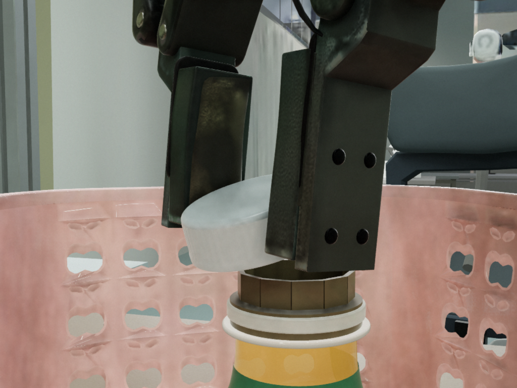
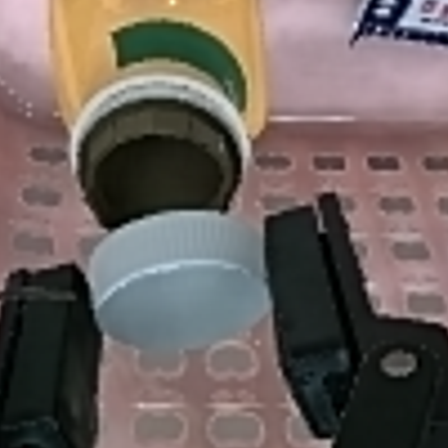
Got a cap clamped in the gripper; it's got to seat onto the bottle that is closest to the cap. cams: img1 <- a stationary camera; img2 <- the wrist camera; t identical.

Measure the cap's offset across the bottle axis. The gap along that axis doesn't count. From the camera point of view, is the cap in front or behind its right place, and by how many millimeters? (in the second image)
Behind, 11.8 mm

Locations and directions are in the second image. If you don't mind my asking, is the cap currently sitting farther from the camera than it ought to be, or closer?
farther

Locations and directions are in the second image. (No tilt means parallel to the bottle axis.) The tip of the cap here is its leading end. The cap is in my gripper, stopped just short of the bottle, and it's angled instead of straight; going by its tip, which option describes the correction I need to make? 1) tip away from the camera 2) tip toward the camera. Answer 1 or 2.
1

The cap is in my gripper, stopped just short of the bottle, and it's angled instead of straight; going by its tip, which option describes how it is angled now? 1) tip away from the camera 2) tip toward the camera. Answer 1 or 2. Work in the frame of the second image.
2

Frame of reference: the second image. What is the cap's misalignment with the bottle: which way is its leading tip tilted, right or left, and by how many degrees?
Left, 6 degrees

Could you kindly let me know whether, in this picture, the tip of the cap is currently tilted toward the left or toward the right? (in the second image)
The tip is tilted toward the left.
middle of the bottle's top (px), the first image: (295, 268)
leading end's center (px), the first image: (260, 239)
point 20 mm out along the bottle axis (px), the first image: (296, 198)
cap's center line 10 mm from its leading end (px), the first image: (250, 205)
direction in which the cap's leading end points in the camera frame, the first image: [0.26, 0.93, 0.26]
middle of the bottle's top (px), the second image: (159, 191)
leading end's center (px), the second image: (177, 260)
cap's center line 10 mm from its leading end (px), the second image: (183, 300)
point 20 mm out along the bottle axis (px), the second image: (158, 250)
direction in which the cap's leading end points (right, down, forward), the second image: [-0.12, -0.78, 0.62]
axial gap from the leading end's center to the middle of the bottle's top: 9.4 mm
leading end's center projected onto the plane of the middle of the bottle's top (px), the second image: (176, 232)
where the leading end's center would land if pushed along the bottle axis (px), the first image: (260, 274)
